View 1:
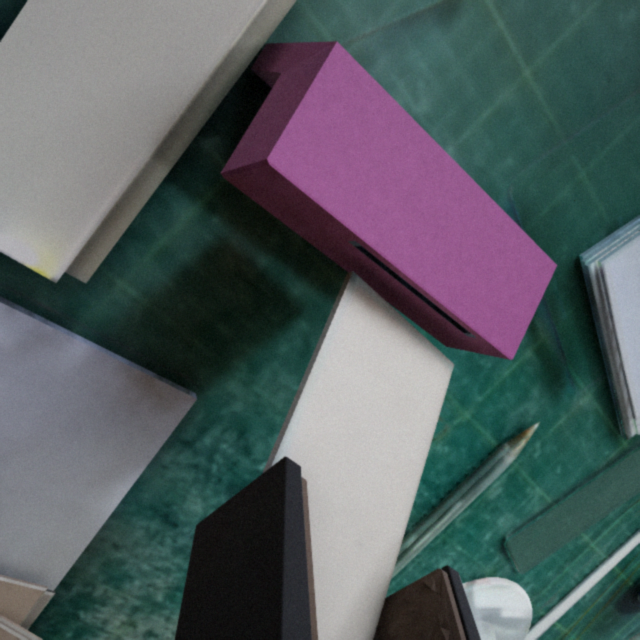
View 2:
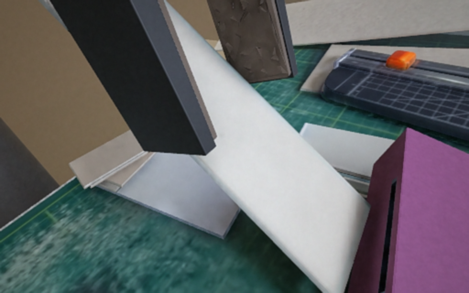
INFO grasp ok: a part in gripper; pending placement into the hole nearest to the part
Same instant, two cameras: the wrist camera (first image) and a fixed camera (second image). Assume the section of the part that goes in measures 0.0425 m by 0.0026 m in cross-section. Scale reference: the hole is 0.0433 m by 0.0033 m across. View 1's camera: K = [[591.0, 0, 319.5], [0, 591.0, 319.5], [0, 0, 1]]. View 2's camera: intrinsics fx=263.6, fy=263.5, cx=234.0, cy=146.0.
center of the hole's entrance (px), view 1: (416, 292)
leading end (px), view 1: (403, 319)
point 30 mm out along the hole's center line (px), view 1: (362, 396)
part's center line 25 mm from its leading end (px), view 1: (376, 397)
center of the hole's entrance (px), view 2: (388, 228)
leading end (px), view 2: (356, 248)
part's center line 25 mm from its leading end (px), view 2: (304, 195)
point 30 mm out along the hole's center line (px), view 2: (303, 184)
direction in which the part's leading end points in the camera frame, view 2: [0.70, 0.71, -0.01]
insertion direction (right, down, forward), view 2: [0.87, 0.45, -0.20]
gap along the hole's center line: 4.9 mm
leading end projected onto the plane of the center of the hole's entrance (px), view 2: (370, 256)
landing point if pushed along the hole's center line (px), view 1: (411, 303)

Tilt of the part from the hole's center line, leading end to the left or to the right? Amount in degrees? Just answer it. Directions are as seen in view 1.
left, 7°

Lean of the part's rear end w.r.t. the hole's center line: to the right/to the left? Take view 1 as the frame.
right

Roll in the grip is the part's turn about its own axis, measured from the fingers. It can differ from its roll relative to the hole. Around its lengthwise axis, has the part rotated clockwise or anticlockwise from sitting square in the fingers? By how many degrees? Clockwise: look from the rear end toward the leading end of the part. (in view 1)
anticlockwise, 1°

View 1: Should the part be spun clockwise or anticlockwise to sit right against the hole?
clockwise

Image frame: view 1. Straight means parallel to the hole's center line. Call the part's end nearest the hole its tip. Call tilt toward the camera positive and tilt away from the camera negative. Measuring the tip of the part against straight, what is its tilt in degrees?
-20°

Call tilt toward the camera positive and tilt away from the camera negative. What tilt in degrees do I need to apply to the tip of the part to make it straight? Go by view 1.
+20°

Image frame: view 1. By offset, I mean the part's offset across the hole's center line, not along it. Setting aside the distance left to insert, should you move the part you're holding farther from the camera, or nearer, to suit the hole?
Nearer

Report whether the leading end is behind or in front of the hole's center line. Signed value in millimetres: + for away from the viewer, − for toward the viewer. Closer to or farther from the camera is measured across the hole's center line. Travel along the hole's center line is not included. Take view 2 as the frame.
2.9
